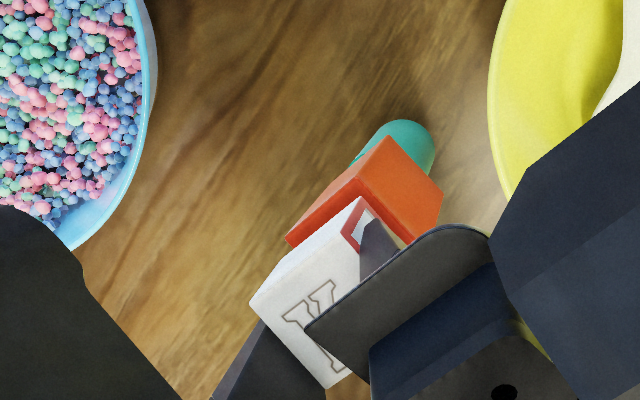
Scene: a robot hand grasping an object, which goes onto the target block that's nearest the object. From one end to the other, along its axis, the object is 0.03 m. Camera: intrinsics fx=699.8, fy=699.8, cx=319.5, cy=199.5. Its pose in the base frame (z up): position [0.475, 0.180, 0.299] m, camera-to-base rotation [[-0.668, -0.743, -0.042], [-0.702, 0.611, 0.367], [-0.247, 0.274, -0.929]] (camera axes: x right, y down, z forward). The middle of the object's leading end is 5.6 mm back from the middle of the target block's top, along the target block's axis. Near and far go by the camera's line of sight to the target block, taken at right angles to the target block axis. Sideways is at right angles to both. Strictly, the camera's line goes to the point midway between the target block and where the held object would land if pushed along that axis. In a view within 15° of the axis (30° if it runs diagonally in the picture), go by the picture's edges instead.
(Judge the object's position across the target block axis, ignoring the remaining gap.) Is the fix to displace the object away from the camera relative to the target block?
No
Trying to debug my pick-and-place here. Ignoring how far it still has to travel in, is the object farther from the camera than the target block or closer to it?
Farther
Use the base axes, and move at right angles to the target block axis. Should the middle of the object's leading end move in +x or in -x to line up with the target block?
+x
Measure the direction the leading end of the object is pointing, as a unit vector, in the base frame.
[0.02, 0.01, -1.00]
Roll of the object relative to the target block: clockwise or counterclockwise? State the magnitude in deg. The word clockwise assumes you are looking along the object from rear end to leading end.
Clockwise, 1°
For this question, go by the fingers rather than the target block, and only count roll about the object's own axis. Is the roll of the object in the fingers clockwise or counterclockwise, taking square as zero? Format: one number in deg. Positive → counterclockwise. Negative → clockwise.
-1
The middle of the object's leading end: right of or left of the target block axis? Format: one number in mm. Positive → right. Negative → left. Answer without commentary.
3.0
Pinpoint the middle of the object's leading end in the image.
[354, 266]
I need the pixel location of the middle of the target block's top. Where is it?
[353, 246]
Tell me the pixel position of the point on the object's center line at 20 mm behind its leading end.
[340, 297]
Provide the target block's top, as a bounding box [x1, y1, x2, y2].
[281, 174, 428, 314]
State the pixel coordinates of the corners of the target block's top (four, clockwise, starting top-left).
[281, 238], [356, 174], [428, 255], [351, 314]
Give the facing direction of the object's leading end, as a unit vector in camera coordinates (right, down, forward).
[0.22, -0.28, 0.93]
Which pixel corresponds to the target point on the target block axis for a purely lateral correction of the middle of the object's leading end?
[349, 253]
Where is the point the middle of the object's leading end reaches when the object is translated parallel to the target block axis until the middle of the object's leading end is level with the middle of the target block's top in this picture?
[358, 259]
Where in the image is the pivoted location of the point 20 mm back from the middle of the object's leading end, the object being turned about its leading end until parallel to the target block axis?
[338, 296]
